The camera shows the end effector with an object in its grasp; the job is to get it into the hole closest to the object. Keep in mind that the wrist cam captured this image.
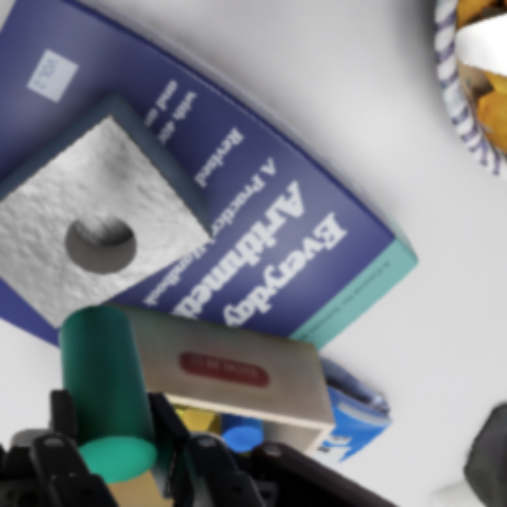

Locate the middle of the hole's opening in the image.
(100, 245)

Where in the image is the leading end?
(95, 332)

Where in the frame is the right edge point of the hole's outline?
(136, 251)

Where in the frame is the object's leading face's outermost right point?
(132, 333)

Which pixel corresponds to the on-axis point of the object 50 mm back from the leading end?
(110, 436)

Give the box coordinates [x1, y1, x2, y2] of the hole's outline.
[64, 212, 137, 274]

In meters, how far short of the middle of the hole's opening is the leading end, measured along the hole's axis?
0.0373 m

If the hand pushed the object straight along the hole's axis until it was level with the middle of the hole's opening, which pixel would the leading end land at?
(105, 277)

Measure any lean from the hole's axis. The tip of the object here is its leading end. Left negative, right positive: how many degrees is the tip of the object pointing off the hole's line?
-13°

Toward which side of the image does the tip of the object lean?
Left

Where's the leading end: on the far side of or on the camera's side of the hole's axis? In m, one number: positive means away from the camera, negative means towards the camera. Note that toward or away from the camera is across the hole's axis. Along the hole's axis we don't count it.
+0.0167

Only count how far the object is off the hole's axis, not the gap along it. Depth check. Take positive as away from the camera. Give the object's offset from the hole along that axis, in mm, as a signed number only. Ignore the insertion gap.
+16.7

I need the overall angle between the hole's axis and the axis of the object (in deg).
13°
